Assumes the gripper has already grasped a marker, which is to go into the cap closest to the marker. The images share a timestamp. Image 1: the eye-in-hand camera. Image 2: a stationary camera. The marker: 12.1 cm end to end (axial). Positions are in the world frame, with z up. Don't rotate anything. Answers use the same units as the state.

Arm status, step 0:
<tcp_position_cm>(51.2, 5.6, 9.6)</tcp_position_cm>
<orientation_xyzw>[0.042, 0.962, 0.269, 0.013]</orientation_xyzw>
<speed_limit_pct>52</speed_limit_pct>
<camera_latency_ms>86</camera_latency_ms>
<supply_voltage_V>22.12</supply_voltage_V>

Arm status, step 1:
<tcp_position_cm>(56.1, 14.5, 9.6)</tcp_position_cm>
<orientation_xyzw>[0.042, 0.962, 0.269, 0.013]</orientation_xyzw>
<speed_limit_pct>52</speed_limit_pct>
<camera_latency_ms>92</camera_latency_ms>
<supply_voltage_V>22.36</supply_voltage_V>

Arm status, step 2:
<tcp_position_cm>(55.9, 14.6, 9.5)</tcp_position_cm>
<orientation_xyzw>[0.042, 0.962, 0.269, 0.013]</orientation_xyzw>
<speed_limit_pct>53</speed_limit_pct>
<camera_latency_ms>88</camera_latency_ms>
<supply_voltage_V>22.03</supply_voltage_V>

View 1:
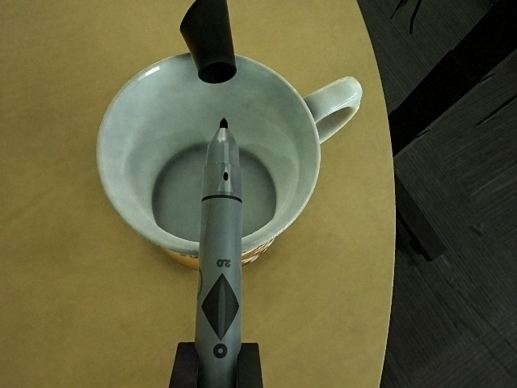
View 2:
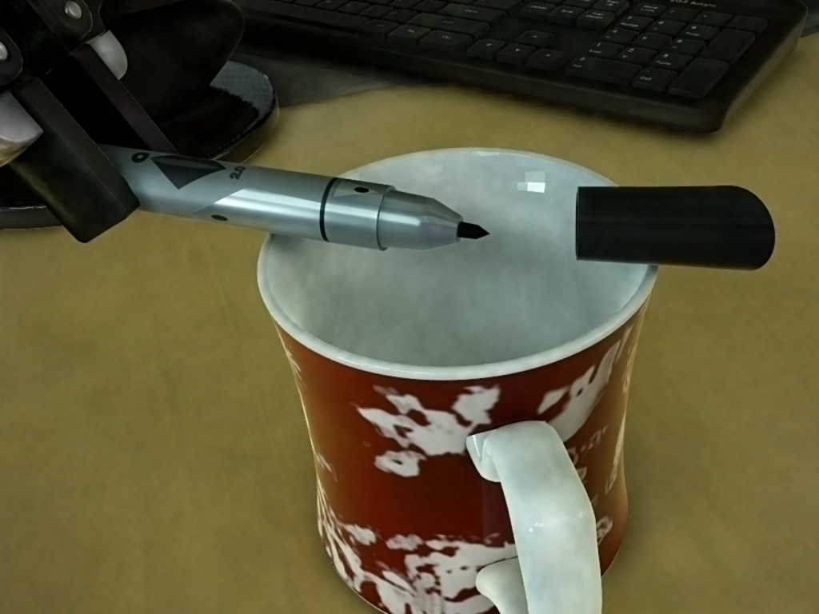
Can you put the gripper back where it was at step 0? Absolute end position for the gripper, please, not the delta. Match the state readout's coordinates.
(51.2, 5.6, 9.6)
